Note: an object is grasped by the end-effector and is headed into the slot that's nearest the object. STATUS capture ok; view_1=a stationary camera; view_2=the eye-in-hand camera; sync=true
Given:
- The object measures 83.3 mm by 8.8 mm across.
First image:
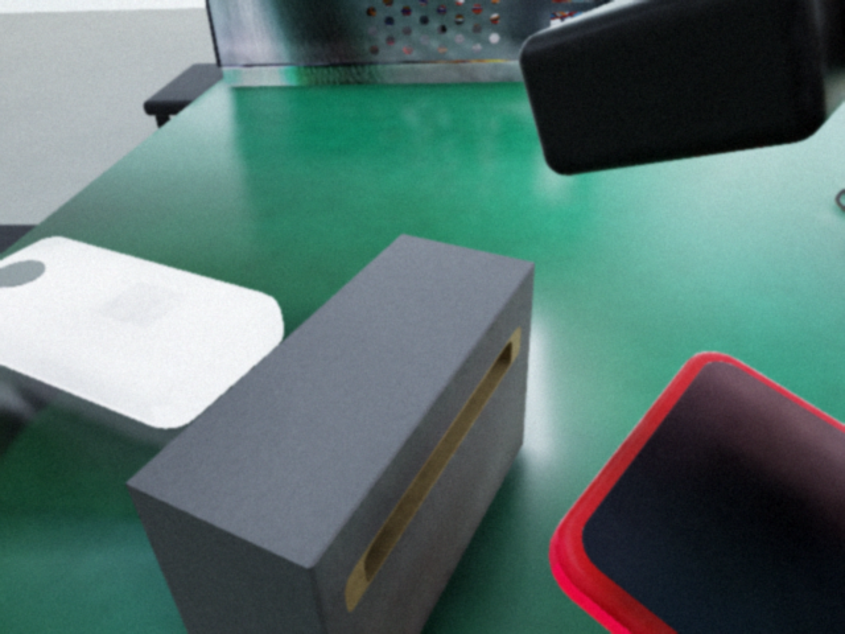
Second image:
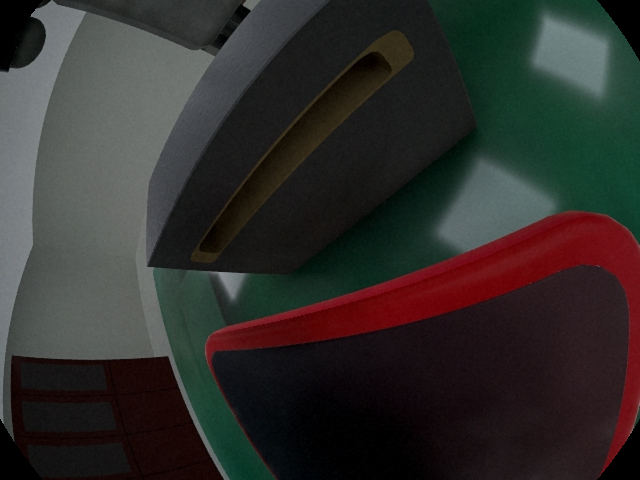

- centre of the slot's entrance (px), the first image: (451, 441)
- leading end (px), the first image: (628, 435)
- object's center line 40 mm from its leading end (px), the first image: (793, 550)
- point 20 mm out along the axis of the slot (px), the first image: (525, 467)
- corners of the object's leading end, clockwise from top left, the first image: (698, 345), (684, 365), (540, 550), (551, 531)
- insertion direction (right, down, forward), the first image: [-0.89, -0.24, 0.40]
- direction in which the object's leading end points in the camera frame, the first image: [-0.76, -0.54, 0.37]
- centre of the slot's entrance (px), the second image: (271, 172)
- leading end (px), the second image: (320, 304)
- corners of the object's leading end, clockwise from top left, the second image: (200, 335), (226, 325), (574, 199), (603, 198)
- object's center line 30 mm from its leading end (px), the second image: (383, 450)
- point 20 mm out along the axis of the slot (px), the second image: (292, 231)
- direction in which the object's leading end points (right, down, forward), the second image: [-0.37, -0.92, 0.12]
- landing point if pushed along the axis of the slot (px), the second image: (256, 132)
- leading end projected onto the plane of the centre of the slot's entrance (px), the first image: (465, 385)

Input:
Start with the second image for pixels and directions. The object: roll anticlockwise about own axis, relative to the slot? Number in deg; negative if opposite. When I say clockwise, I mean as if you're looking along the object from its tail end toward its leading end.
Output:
2

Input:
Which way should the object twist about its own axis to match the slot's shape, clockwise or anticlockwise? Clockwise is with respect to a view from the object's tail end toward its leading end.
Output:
clockwise

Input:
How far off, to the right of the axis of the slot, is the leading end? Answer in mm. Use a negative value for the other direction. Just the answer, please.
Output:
-0.2

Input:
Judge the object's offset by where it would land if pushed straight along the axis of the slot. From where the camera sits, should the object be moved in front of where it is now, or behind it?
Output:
behind

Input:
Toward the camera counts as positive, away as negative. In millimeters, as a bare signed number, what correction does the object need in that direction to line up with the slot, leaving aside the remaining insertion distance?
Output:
-14.8

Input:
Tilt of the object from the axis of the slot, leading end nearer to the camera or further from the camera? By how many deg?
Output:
nearer, 19 deg

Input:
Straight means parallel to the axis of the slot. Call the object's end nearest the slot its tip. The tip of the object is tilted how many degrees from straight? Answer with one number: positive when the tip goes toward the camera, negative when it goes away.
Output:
+19°
